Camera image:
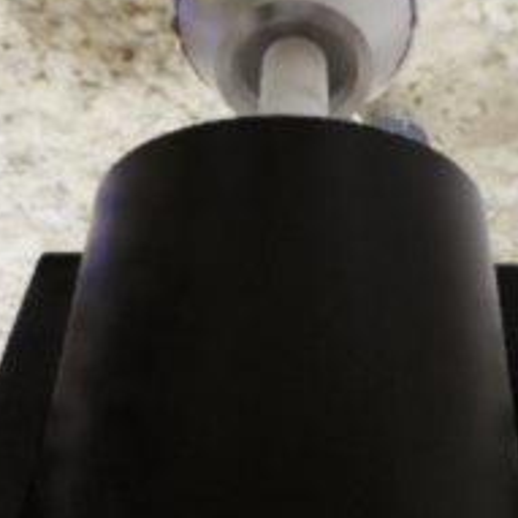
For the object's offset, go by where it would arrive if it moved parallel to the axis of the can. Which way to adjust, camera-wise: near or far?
Far.

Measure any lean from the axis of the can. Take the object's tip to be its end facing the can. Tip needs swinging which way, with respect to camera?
Away from the camera.

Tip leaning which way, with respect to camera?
Toward the camera.

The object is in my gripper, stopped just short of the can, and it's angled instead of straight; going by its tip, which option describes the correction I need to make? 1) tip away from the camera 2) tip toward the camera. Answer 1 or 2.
1
